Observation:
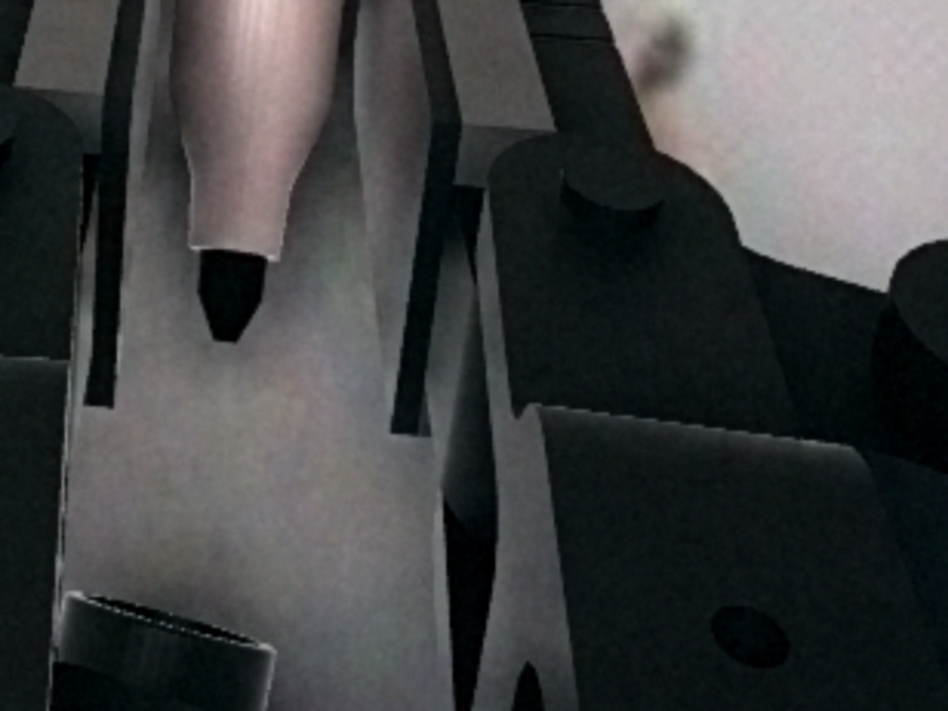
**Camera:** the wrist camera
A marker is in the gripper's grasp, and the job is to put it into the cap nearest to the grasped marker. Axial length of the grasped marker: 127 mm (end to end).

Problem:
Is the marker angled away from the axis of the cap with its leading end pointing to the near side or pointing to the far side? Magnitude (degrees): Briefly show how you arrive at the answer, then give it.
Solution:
Leading end at (225, 341)
20 mm back along its center line: (253, 56)
If it were straight, that would be at (280, 65)
The difference has a component of 4.0 px to the near side
At about 3.16 px/mm, that's 4.0 / 3.16 = 1.3 mm
Its rear end leans asin(1.3 / 20) = 4° that way, so its leading end points to the far side
Final answer: 4° to the far side
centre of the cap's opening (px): (170, 619)
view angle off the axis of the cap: 87°
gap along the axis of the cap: 18.4 mm
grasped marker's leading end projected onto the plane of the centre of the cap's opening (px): (167, 627)
